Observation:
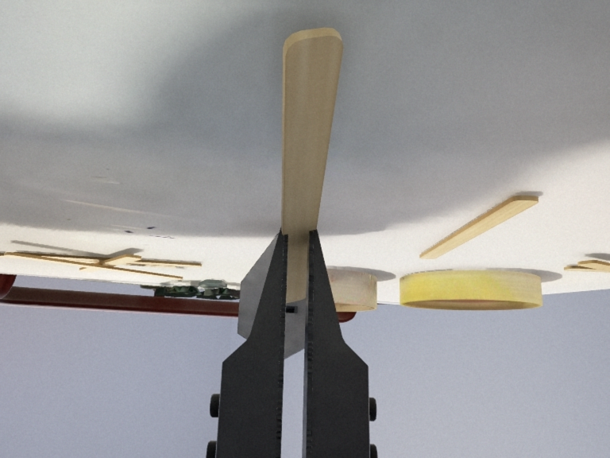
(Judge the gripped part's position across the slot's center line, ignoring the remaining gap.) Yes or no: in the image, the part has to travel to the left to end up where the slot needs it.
Yes

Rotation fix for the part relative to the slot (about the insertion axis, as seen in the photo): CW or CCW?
CW

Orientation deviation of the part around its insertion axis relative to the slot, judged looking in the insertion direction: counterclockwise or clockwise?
counterclockwise

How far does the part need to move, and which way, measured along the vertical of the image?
1.7 mm toward the bottom

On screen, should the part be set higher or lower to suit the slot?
lower

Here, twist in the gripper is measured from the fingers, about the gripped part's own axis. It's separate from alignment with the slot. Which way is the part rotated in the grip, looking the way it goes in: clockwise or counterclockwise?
counterclockwise

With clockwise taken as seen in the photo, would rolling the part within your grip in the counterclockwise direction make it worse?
Yes

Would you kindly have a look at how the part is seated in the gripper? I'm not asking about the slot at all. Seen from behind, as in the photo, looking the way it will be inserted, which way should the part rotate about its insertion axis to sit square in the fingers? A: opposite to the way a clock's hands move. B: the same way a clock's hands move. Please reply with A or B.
B

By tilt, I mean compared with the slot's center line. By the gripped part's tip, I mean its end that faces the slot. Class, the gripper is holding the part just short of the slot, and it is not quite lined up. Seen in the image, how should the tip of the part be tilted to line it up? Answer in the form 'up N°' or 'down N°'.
up 14°
